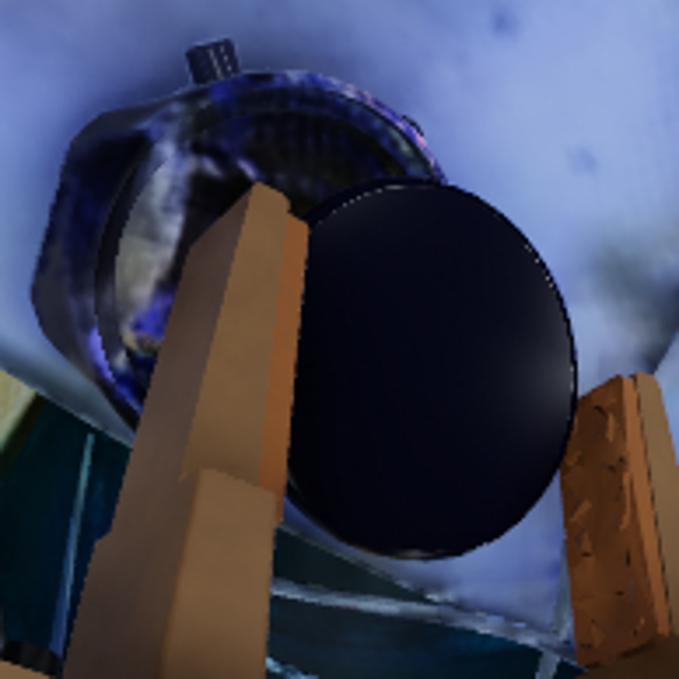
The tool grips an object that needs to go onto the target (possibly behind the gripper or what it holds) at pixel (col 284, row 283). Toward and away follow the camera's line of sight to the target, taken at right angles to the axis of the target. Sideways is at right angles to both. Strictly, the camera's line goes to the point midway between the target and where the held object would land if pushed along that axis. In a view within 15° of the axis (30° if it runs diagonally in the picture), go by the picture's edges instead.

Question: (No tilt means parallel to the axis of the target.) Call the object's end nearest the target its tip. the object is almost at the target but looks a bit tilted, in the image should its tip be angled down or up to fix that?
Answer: its tip should be angled up.
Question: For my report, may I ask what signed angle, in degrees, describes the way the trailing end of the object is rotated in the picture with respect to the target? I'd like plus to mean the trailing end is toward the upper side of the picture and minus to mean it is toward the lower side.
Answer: +16°
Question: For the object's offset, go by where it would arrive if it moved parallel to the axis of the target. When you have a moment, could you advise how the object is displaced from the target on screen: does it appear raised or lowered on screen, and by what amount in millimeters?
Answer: Lowered, 2.5 mm
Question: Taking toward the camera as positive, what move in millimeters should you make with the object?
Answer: 15.8 mm
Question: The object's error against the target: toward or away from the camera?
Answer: Away
